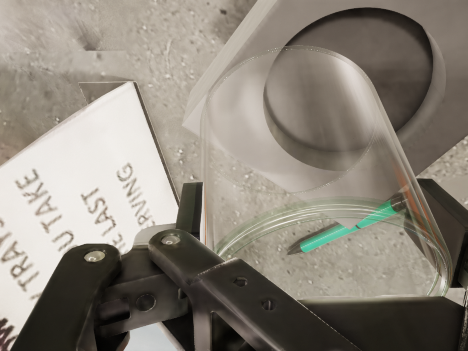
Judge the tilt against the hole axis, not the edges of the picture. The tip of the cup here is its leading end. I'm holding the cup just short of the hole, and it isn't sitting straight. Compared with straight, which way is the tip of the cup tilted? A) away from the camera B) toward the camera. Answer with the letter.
B
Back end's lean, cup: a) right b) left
a
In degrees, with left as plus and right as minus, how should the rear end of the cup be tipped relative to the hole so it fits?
+2°
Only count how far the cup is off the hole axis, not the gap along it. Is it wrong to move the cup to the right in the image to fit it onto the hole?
No
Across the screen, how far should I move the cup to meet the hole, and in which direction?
31 mm to the right
